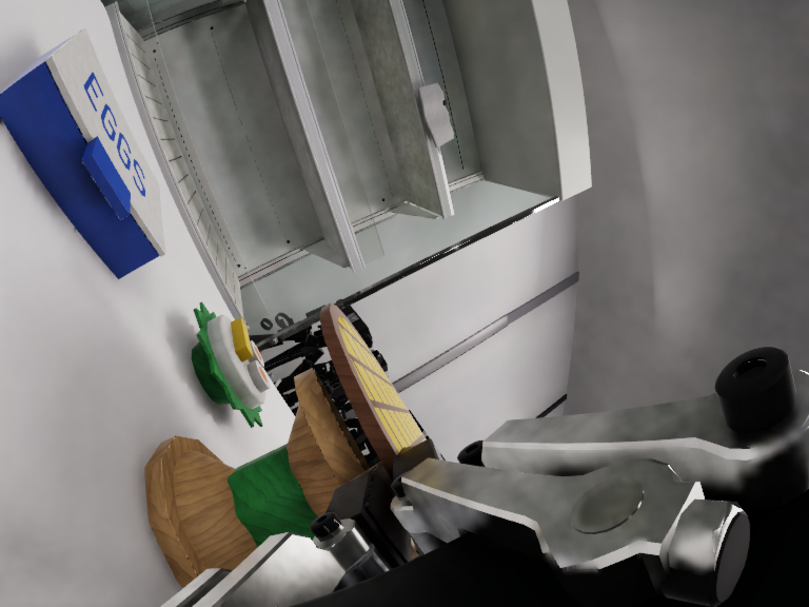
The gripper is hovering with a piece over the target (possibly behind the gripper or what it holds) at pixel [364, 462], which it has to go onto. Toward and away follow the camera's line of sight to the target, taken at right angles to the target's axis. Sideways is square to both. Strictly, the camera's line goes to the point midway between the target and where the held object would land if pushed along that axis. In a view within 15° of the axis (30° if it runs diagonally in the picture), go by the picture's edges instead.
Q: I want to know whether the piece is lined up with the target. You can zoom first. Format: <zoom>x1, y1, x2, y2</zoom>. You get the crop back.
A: <zoom>230, 207, 630, 607</zoom>
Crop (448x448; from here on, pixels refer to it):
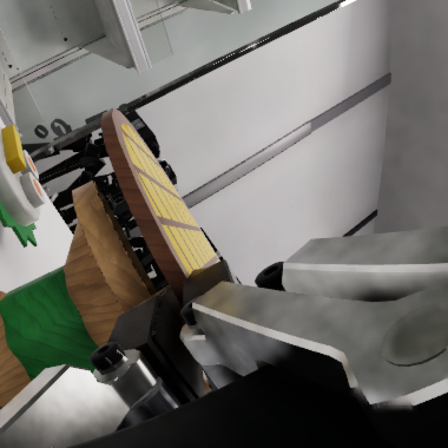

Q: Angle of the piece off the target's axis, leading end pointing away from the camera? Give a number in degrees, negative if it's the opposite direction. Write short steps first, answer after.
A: If it were straight, the piece would be seen about 95° from end-on
It's seen about 84° from end-on
Its tail end leans 95 - 84 = 11° towards the camera, so its leading end points away from the camera
So: 11

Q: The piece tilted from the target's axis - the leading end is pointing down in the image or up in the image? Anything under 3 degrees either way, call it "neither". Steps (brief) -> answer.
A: Leading end at (199,270)
10 mm back along its center line: (219,259)
If it were straight, that would be at (219,259)
The difference has a component of 0.0 px up in the image
At about 2.2 px/mm, that's 0.0 / 2.2 = 0.0 mm
Its tail end leans asin(0.0 / 10) = 0° that way
So: neither

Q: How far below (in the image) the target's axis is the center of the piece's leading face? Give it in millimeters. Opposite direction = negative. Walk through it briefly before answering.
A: Leading end at (199,270), target at (151,286)
Gap along the axis ≈ 22.1 mm
Pushed straight on, it lands at (156,294)
Its miss has a component of 9.4 px down in the image
Scale that way ≈ 2.32 px/mm
Offset = 9.4 / 2.32 = 4.1 mm
So: 4.1

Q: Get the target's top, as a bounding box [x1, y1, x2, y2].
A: [93, 181, 212, 387]

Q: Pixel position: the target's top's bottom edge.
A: (211,385)

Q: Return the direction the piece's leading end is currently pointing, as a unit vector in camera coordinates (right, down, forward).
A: [-0.86, 0.50, -0.07]
